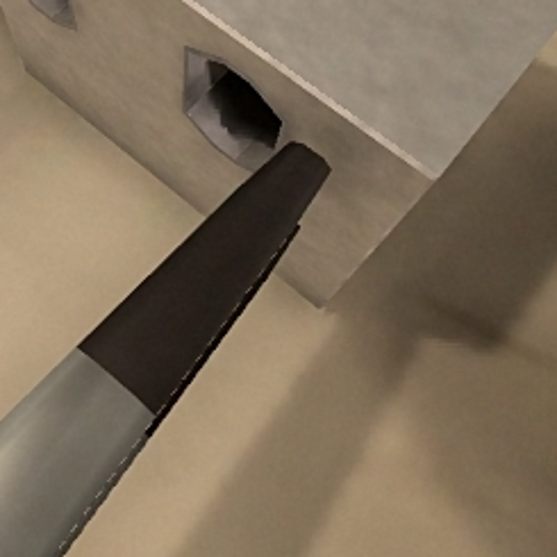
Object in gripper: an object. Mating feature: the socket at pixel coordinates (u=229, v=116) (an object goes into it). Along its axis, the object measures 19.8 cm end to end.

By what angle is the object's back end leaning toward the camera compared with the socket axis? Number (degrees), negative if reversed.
8

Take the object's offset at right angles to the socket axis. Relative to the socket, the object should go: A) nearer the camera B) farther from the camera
B

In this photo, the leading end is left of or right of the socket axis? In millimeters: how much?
Right, 11.3 mm

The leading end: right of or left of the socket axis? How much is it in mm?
Right, 11.3 mm
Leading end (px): (295, 188)
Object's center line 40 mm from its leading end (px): (38, 485)
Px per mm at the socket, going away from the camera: 3.4
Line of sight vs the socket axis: 66°
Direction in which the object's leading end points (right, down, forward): [0.63, -0.66, 0.41]
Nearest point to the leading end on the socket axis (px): (208, 138)
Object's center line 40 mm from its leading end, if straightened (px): (38, 479)
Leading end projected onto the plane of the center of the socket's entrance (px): (316, 164)
